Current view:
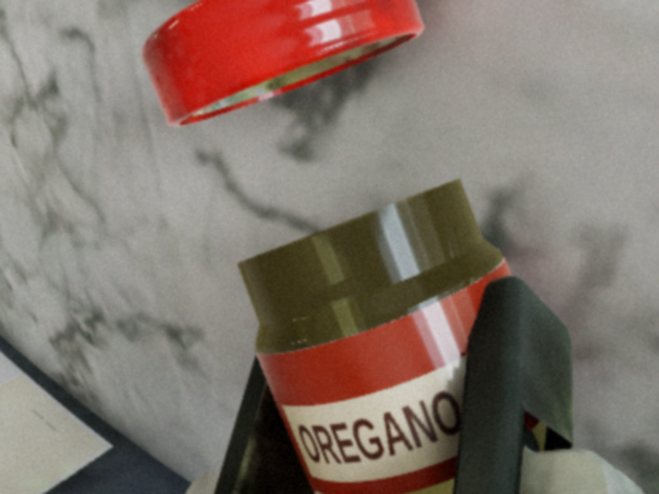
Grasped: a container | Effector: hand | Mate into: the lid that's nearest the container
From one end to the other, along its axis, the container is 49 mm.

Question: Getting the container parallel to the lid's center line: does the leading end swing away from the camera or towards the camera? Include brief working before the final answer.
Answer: Leading end at (348, 221)
30 mm back along its center line: (410, 383)
If it were straight, that would be at (405, 372)
The difference has a component of 13.9 px towards the camera
At about 2.42 px/mm, that's 13.9 / 2.42 = 5.7 mm
Its rear end leans asin(5.7 / 30) = 11° that way, so its leading end points away from the camera
So: towards
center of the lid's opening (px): (297, 79)
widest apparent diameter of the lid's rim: 252 px
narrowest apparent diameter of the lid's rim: 19 px
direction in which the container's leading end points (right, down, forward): [-0.35, -0.93, 0.13]
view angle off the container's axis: 89°
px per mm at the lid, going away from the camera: 0.5
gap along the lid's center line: 25.1 mm
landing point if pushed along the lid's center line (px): (295, 81)
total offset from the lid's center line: 3.9 mm
